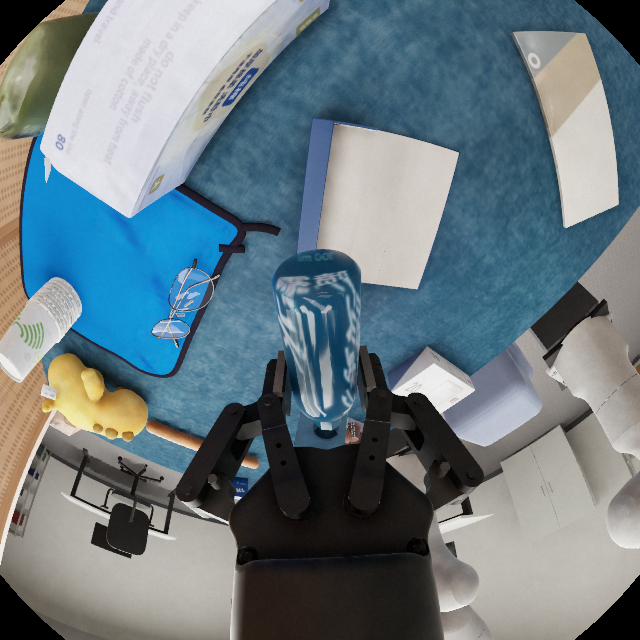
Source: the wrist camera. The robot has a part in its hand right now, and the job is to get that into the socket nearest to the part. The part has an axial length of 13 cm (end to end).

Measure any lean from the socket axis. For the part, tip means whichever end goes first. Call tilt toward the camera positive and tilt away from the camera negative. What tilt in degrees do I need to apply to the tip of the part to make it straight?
+2°

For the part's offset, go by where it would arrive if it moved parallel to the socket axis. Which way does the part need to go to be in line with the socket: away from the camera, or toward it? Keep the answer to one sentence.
It needs to go away from the camera.

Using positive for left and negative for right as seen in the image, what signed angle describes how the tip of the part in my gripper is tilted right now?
-6°

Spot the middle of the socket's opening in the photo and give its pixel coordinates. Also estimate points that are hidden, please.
(326, 427)

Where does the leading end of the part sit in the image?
(328, 418)

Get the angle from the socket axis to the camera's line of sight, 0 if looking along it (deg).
30°

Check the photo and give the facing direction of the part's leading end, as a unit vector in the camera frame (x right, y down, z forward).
[0.06, 0.77, 0.63]

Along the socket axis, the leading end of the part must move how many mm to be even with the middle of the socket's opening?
19 mm

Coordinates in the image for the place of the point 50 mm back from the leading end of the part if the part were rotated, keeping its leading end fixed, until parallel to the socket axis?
(333, 377)

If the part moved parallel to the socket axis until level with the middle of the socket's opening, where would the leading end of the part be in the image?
(326, 430)

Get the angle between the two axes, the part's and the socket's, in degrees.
6°
